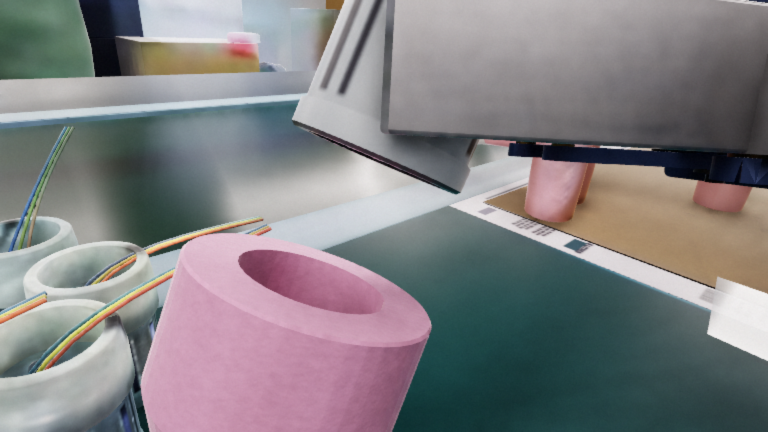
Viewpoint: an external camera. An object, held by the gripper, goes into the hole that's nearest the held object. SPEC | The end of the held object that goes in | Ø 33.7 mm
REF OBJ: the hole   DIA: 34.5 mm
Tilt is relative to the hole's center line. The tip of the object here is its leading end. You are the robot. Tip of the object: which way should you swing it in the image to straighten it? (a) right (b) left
a

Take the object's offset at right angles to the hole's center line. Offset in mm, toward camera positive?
14.8 mm

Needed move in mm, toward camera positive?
-14.8 mm

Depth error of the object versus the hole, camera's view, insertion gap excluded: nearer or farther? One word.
nearer

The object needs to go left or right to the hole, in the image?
Left
